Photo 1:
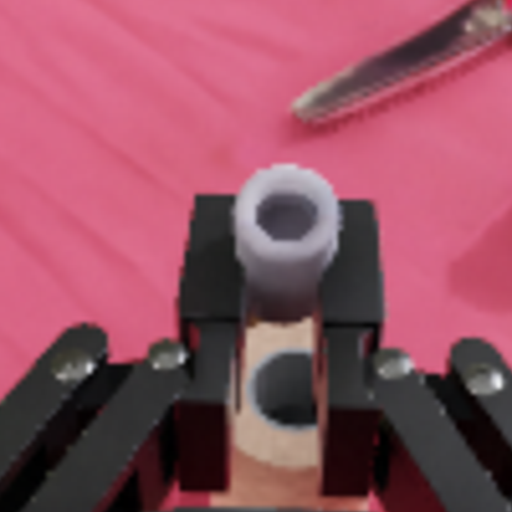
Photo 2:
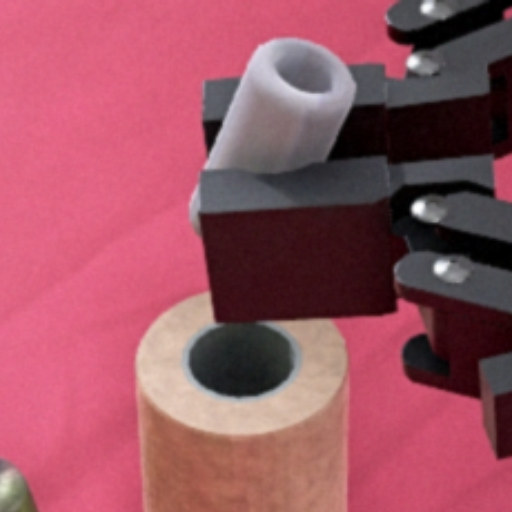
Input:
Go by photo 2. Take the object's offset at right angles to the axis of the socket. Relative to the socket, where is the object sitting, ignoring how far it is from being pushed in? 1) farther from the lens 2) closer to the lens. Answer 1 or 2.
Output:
2

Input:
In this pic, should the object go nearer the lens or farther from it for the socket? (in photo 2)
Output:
Farther

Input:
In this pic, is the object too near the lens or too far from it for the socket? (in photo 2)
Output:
Too near

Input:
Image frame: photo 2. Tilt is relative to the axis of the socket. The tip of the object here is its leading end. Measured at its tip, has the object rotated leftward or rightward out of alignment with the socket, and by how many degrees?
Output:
Leftward, 19°
